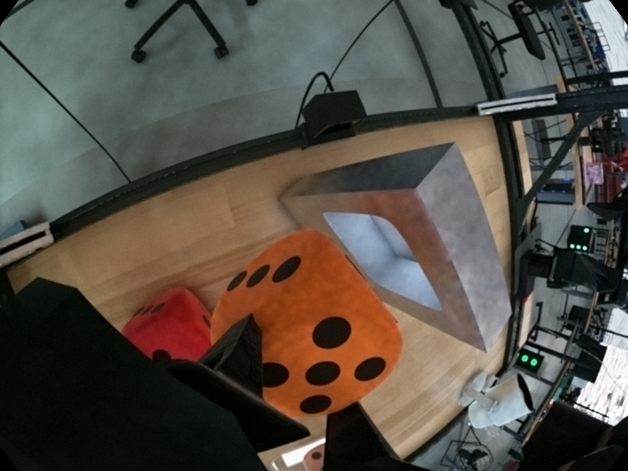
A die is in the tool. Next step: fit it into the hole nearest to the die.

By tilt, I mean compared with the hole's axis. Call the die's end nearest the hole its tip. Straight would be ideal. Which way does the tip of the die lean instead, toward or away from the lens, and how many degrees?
Toward the lens, 11°
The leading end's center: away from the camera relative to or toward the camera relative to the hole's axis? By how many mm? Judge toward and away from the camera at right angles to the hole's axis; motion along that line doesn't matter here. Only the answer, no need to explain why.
toward, 26 mm
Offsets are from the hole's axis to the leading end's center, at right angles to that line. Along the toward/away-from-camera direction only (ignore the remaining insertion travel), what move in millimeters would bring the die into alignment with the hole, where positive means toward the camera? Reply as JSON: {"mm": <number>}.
{"mm": -26}
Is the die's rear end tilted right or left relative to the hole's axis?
left
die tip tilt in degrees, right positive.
9
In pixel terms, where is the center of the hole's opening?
(379, 259)
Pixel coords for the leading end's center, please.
(363, 279)
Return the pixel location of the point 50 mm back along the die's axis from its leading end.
(294, 332)
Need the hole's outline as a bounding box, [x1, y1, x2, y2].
[318, 211, 446, 314]
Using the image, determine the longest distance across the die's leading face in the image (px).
123 px
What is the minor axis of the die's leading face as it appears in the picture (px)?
4 px
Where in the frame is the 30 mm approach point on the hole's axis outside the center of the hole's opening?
(350, 292)
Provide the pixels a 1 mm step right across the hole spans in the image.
1.5
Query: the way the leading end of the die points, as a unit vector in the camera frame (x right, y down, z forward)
[0.78, -0.62, -0.01]
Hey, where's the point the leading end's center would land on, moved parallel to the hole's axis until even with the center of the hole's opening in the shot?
(390, 250)
